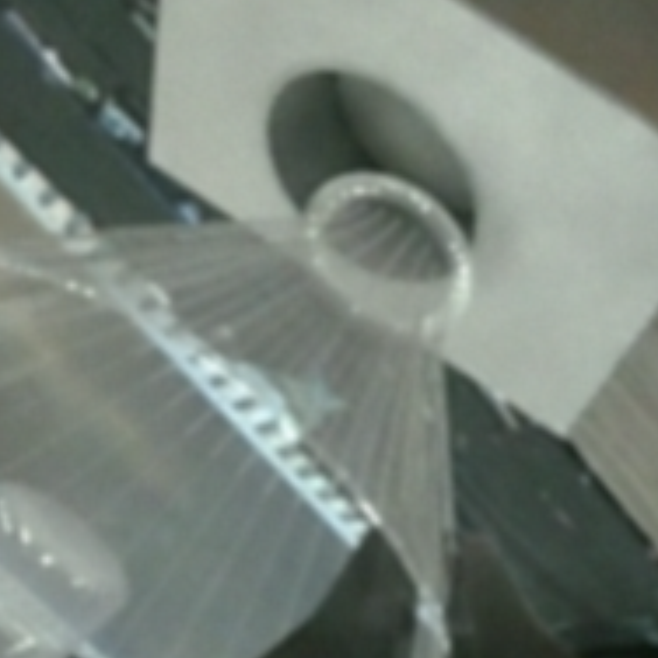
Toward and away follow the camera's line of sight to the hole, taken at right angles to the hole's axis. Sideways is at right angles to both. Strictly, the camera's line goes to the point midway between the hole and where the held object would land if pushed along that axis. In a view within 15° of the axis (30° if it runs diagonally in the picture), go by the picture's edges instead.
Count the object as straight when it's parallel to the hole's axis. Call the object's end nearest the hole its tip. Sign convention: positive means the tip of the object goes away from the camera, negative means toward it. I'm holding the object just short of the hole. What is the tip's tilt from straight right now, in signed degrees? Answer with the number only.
10
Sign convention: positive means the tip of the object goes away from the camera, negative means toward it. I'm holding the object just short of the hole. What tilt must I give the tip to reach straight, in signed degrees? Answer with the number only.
-10
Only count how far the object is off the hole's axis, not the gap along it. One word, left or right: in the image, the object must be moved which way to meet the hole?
left
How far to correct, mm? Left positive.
12 mm
